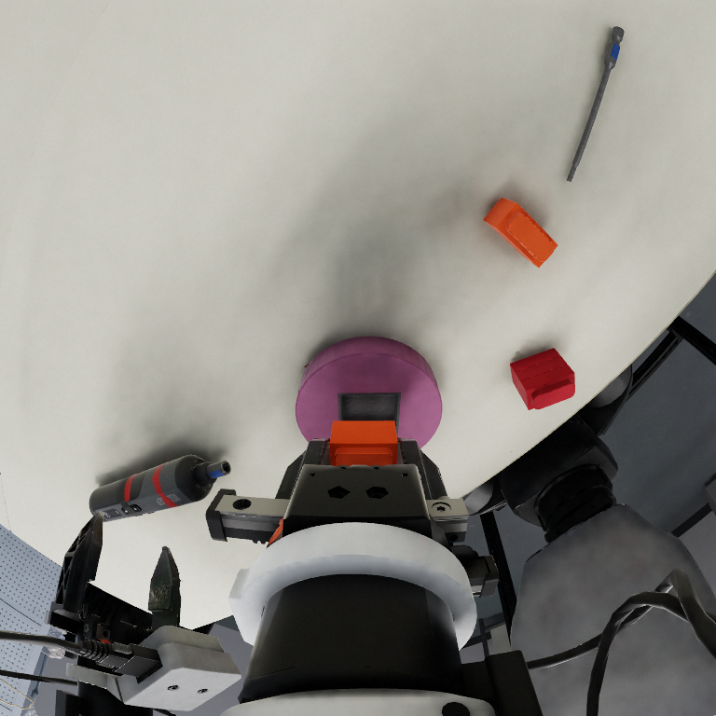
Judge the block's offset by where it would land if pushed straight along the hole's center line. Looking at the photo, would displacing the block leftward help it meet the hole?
No
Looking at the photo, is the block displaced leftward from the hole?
Yes
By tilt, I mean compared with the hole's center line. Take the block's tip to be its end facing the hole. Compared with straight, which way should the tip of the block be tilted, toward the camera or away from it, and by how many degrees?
Toward the camera, 10°
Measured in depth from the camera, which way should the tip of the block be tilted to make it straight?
Toward the camera
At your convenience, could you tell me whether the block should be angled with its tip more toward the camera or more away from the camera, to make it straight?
Toward
